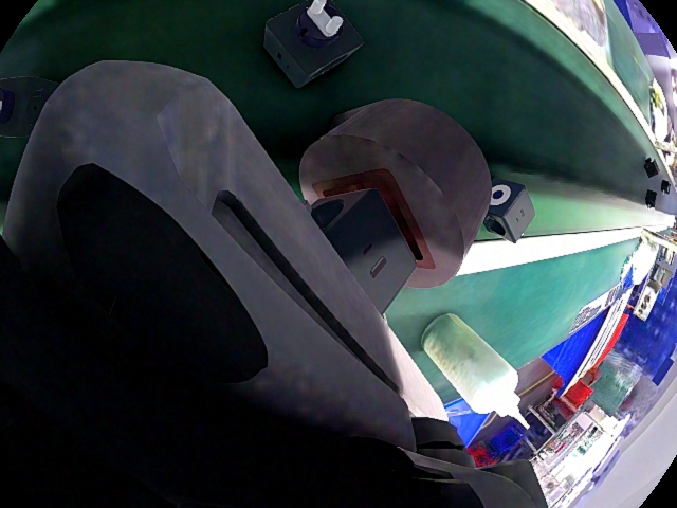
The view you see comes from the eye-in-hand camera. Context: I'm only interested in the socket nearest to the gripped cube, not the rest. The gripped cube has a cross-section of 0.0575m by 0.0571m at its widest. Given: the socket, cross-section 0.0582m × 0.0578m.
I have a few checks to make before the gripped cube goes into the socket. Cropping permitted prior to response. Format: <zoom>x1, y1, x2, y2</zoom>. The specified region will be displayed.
<zoom>290, 140, 470, 320</zoom>
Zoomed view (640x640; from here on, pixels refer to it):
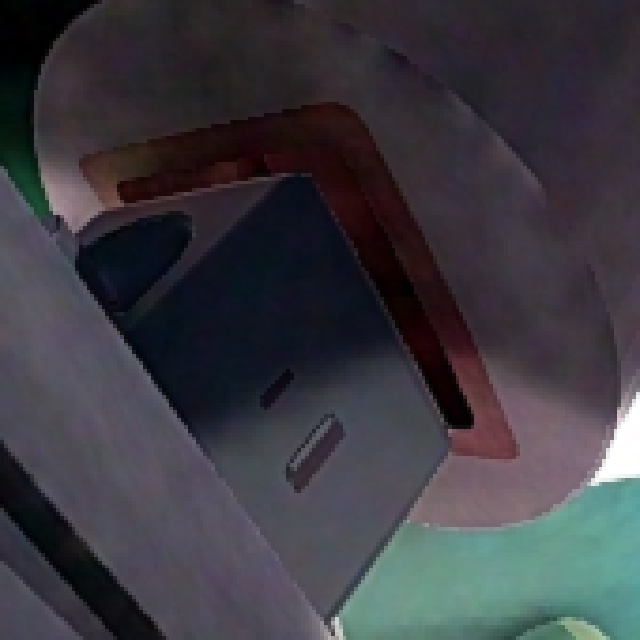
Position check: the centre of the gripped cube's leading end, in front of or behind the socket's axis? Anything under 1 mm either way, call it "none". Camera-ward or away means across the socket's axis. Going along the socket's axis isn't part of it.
behind
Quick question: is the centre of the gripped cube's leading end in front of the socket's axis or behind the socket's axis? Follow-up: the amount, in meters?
0.0023 m behind
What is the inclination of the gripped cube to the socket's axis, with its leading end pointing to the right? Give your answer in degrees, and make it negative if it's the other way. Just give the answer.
1
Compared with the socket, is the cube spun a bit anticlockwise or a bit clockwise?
anticlockwise
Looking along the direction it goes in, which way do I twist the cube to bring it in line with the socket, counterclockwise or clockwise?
Twist it 2° clockwise.
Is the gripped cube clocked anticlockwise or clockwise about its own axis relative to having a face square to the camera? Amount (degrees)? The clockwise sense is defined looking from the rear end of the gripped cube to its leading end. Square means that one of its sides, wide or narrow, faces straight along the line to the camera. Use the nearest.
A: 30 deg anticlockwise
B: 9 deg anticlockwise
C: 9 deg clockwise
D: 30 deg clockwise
D
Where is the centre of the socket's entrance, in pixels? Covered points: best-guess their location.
(289, 299)
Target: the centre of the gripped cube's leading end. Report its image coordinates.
(278, 314)
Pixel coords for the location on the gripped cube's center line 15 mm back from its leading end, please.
(228, 369)
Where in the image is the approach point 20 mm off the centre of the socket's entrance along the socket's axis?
(223, 376)
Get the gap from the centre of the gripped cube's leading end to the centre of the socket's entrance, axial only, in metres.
0.0024
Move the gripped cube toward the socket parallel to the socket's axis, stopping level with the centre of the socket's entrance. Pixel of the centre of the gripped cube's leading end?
(285, 305)
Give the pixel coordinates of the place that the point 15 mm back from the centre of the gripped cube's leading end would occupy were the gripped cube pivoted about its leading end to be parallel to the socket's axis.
(228, 371)
